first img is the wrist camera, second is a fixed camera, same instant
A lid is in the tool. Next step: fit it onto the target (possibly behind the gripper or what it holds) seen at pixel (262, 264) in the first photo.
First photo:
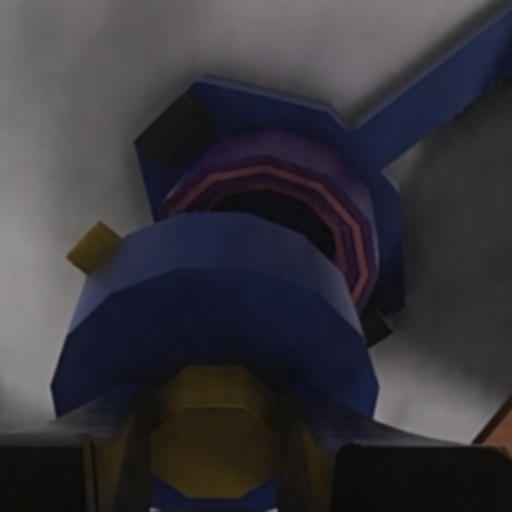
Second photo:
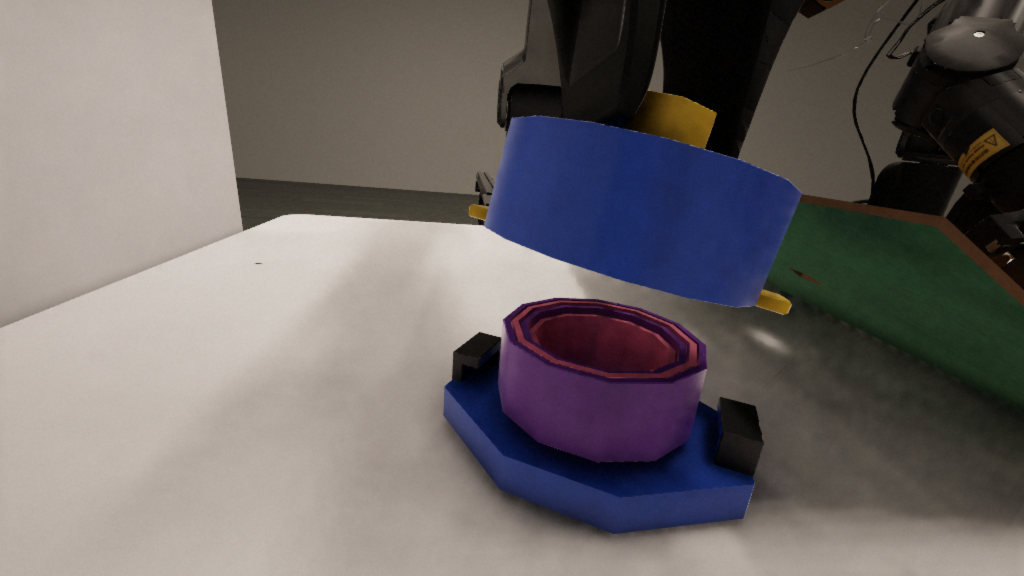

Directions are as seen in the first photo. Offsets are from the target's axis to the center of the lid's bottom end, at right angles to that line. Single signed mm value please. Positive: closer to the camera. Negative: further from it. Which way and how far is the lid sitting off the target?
-11

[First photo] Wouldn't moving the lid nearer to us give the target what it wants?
Yes

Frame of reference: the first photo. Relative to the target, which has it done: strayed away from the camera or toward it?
away

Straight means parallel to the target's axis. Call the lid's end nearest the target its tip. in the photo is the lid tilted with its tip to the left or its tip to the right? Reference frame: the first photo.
left

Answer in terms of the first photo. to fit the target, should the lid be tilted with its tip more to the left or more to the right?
right

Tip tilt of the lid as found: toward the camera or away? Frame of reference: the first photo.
As found, the tip is tilted 3.3° away from the camera.

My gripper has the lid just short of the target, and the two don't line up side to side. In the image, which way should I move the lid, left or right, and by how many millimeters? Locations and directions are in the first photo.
Right, 5 mm

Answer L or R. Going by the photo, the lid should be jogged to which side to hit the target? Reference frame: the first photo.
R

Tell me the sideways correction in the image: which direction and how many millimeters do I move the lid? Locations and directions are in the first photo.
Right, 5 mm
